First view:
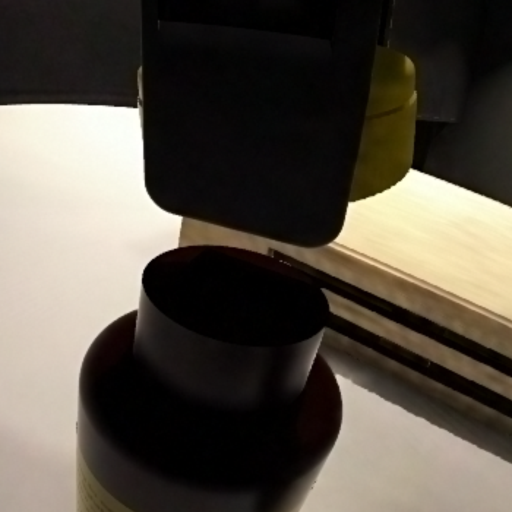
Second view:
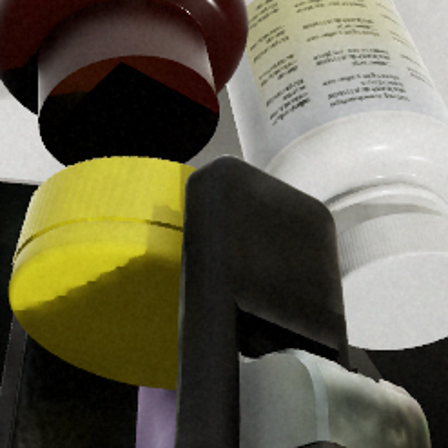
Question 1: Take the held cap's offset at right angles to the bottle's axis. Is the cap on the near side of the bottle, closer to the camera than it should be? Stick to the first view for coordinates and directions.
No

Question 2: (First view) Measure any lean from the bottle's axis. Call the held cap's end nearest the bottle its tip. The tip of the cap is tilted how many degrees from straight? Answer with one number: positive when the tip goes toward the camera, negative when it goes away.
-9.3°

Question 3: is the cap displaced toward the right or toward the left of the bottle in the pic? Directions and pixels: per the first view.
toward the right

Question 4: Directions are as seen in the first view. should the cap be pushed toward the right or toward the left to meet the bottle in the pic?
toward the left

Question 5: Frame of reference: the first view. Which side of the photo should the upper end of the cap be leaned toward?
The right.
